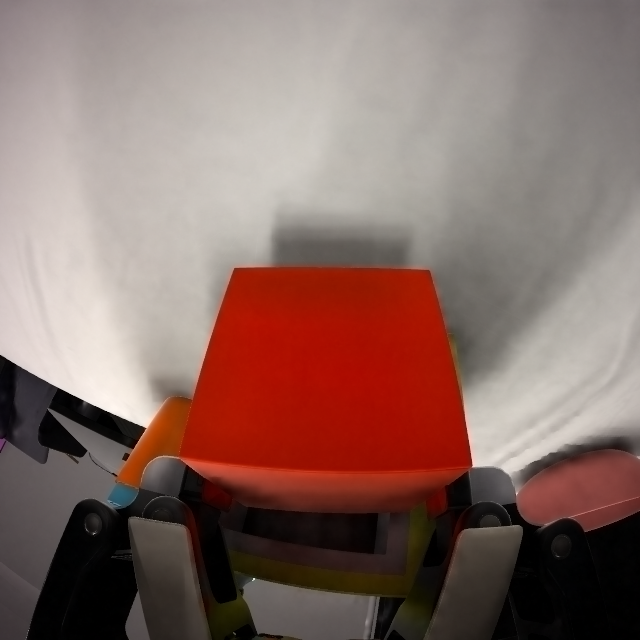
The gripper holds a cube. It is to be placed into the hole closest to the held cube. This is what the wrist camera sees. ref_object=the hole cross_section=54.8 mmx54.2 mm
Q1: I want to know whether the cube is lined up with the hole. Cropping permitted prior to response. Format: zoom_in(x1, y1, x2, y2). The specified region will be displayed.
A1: zoom_in(100, 280, 460, 640)
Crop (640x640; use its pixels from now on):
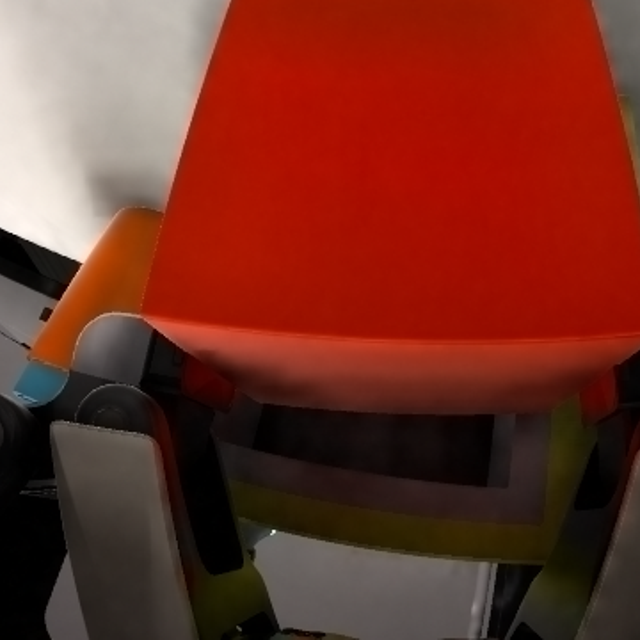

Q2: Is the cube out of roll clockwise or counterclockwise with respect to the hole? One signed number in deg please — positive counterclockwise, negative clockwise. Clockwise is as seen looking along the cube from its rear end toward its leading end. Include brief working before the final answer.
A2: Across its leading end, its midline runs from (274, 274) to (543, 281)
Matched to the hole, that would run from (277, 261) to (543, 295)
So it's rolled about 6° counterclockwise
=> 6

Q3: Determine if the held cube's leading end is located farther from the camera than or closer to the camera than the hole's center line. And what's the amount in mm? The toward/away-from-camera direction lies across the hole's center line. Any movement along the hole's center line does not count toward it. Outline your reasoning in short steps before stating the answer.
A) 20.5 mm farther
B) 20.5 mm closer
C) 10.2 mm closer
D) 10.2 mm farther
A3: Leading end at (408, 281), hole at (378, 336)
Gap along the axis ≈ 3.3 mm
Pushed straight in, it lands at (408, 288)
Its miss has a component of 47.0 px farther from the camera
Scale that way ≈ 4.59 px/mm
Offset = 47.0 / 4.59 = 10.2 mm
=> D

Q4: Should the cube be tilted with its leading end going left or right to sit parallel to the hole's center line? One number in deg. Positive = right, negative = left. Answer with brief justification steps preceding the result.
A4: Leading end at (408, 281)
50 mm back along its center line: (406, 139)
If it were straight, that would be at (409, 116)
The difference has a component of 4.8 px left
At about 7.93 px/mm, that's 4.8 / 7.93 = 0.6 mm
Its rear end leans asin(0.6 / 50) = 1° that way, so its leading end points right
=> -1

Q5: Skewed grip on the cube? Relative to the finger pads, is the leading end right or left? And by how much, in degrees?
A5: 1° left

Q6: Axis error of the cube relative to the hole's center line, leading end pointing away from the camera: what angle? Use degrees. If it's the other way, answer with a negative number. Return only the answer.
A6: 4

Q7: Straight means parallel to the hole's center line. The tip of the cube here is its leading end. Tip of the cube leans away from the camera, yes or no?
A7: Yes

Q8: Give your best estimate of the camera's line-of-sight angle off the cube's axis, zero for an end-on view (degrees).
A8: 21

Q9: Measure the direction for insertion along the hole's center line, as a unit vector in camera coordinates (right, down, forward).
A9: [0.02, 0.71, 0.70]

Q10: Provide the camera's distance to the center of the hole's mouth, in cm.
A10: 11.7 cm
